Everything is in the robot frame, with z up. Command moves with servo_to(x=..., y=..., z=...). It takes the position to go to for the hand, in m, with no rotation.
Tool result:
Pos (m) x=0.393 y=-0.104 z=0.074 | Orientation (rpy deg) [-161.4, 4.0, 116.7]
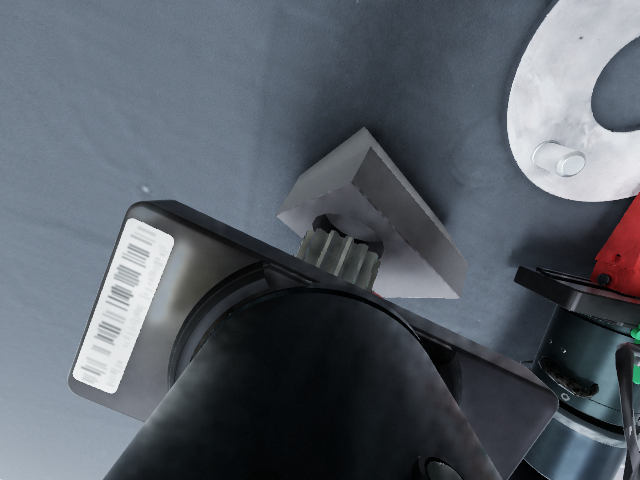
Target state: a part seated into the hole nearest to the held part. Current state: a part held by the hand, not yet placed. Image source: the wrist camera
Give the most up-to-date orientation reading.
[-161.4, 4.0, 116.7]
